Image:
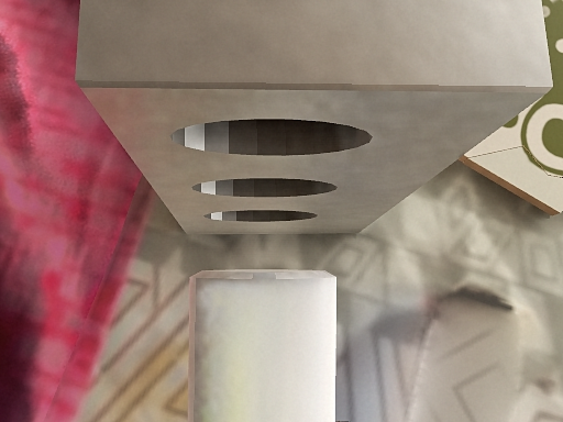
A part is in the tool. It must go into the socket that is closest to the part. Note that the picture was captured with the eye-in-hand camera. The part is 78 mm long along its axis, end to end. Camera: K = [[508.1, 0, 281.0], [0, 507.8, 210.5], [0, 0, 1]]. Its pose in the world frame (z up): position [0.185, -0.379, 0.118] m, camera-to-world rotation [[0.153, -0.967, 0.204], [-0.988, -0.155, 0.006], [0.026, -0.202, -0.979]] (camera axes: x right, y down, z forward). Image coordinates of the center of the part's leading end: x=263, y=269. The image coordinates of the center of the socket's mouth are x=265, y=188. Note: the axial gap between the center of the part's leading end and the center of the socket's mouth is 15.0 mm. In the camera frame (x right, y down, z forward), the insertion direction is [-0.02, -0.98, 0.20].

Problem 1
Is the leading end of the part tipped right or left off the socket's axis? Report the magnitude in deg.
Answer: right, 1°
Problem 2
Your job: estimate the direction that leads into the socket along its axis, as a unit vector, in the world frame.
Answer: [0.99, 0.17, 0.00]
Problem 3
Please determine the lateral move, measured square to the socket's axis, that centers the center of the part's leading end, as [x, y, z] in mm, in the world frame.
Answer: [0.1, -0.4, -2.4]
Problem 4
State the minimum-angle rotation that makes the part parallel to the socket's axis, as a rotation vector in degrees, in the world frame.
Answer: [-2, 10, 1]
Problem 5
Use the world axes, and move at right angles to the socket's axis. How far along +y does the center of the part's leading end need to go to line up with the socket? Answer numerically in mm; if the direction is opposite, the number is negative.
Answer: 0
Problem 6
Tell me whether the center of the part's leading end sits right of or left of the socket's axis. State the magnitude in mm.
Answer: 0 mm
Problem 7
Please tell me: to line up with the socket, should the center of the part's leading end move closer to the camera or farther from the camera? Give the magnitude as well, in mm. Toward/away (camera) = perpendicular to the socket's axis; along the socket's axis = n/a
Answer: farther, 2 mm
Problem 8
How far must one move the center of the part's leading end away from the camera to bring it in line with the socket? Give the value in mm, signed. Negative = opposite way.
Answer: 2
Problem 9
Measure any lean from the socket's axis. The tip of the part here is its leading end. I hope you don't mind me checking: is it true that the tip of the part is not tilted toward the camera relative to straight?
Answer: No
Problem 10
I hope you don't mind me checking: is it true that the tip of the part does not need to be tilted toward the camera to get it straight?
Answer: Yes
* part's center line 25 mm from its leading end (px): x=262, y=415
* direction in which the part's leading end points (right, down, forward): [0.01, -1.00, 0.02]
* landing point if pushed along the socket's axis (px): x=262, y=185
